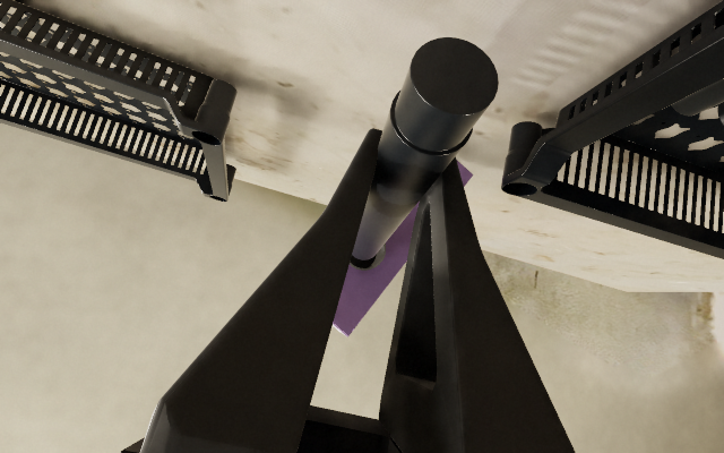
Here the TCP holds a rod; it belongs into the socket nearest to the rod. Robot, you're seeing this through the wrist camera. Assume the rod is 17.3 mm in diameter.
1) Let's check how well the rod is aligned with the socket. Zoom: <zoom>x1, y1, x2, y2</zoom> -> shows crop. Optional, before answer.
<zoom>310, 170, 430, 290</zoom>
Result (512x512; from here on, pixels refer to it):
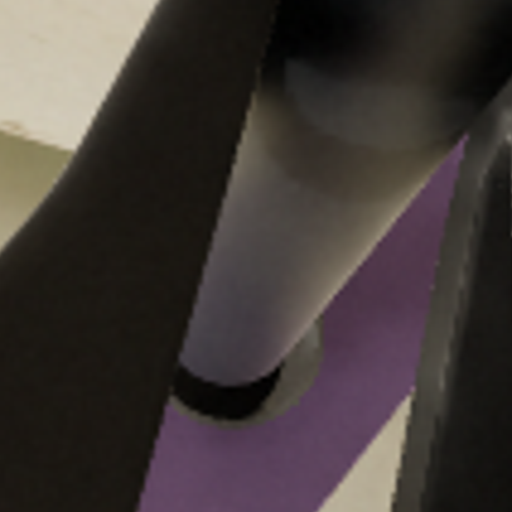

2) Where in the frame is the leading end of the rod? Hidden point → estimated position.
[228, 317]

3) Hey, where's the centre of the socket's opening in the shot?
[231, 331]

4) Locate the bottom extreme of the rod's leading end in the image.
[229, 385]

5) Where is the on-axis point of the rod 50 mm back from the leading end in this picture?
[287, 208]

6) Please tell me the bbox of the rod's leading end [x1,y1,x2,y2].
[161, 252, 295, 385]

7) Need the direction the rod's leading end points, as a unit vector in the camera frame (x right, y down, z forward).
[-0.11, 0.26, 0.96]

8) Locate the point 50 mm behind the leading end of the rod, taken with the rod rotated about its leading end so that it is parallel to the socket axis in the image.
[344, 244]

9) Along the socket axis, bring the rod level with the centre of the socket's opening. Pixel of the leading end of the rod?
[218, 324]

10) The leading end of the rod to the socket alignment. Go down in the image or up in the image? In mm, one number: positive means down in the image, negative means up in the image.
+0.8

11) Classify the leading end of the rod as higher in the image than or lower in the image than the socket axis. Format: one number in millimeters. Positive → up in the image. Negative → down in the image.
+0.8

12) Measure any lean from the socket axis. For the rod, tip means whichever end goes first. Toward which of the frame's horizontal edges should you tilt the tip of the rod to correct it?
Toward the top edge

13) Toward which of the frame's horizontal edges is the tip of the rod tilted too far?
Toward the bottom edge

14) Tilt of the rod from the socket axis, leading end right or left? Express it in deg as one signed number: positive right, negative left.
+6

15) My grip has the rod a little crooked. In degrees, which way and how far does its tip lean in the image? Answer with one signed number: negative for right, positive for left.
-6°
